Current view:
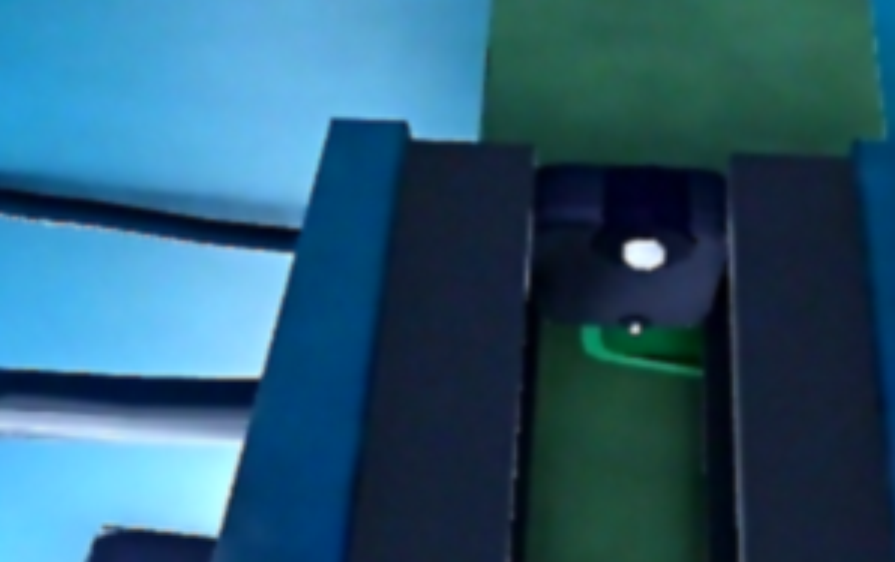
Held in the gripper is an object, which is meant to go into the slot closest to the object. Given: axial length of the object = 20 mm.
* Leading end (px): x=621, y=307
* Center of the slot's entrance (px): x=696, y=331
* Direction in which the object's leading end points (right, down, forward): [-0.10, 0.42, 0.90]
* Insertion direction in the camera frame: [-0.14, 0.50, 0.86]
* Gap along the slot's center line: 2.6 mm
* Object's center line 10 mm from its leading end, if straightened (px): x=633, y=241
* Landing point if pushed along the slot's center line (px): x=618, y=322
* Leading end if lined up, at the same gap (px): x=701, y=316
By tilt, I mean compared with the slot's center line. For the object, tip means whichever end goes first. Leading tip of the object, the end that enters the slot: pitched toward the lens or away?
Away
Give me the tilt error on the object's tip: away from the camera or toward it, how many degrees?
Away from the camera, 5°
